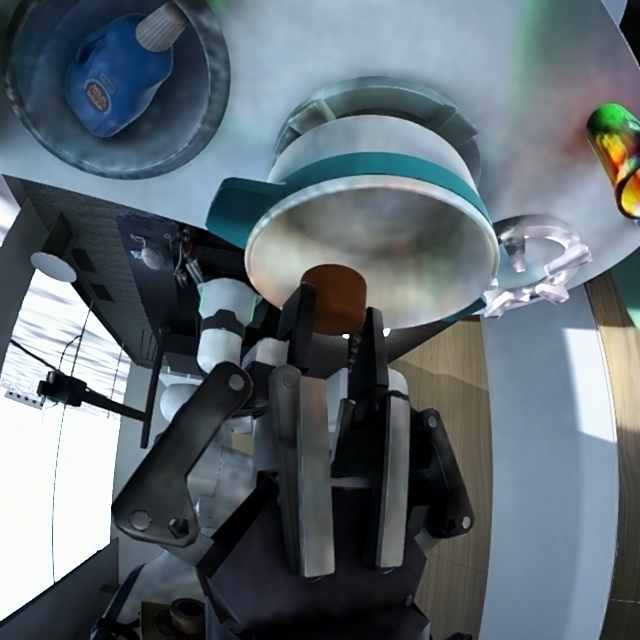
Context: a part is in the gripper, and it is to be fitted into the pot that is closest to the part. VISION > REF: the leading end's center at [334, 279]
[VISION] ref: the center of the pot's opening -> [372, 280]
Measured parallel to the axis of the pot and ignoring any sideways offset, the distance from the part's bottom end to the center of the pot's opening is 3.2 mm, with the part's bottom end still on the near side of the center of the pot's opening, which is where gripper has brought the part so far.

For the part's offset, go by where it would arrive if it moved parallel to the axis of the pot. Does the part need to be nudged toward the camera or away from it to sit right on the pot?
Away from it
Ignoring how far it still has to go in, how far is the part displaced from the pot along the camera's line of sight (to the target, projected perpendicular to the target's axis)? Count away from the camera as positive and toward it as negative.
-6.0 mm
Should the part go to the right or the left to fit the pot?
It should go to the right.
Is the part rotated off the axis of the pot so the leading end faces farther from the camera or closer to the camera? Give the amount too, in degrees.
0.3° farther
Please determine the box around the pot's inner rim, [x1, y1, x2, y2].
[250, 189, 494, 328]
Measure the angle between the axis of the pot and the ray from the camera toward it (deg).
58.4
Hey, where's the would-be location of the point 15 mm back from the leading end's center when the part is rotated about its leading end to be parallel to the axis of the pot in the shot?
[332, 307]
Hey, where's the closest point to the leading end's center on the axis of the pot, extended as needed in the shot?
[372, 286]
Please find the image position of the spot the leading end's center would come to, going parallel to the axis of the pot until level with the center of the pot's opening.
[334, 273]
